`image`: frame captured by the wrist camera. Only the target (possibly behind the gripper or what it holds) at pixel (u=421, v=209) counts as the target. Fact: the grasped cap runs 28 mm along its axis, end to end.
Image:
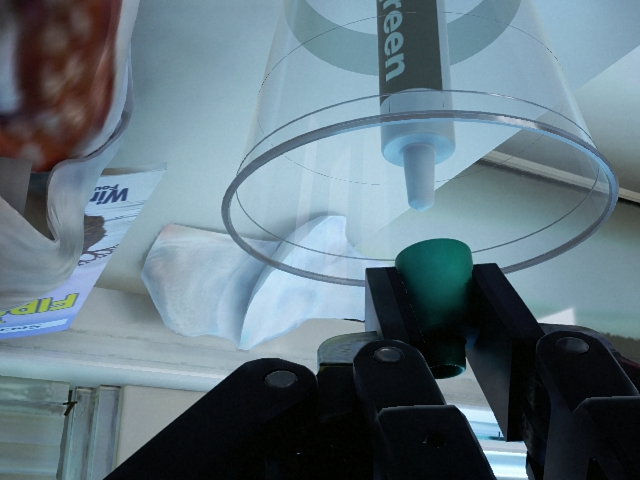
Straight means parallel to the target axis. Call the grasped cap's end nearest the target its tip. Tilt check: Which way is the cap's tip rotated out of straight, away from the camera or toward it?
The tip is rotated 5° away from the camera.

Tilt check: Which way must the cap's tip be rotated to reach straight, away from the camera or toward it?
The tip must be rotated 5° toward the camera.

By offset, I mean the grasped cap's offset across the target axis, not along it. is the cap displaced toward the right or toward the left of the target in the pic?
toward the right
